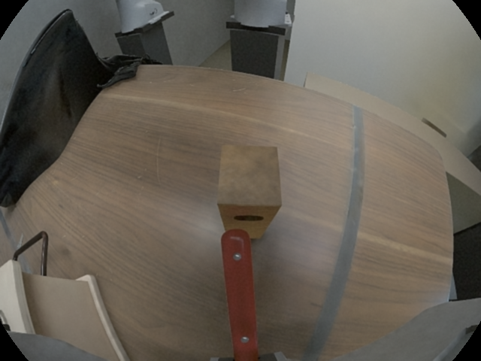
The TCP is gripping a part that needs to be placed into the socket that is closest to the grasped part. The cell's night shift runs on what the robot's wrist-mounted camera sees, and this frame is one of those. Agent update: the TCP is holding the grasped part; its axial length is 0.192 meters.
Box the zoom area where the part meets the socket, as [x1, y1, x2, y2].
[190, 190, 330, 330]
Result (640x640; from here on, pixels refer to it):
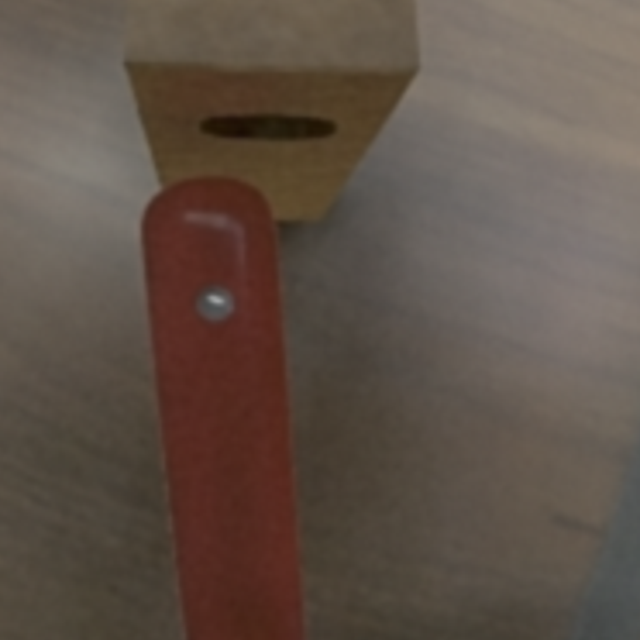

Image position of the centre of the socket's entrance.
(268, 127)

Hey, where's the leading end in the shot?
(204, 177)

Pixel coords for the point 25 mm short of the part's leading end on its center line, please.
(219, 370)

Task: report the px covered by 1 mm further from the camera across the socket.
2.1

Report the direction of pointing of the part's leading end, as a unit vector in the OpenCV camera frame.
[-0.08, -0.90, 0.43]

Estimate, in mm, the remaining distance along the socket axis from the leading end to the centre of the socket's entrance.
6.6 mm

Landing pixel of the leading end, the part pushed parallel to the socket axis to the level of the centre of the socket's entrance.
(206, 129)

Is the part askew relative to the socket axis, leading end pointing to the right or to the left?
left

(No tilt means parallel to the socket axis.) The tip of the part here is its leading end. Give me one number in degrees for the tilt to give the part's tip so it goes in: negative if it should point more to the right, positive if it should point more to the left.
-6°

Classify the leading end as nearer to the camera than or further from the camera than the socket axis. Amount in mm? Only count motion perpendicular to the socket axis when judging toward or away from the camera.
further, 1.3 mm

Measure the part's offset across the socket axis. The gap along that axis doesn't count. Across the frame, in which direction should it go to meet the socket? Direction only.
right

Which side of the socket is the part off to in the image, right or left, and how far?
Left, 8.1 mm
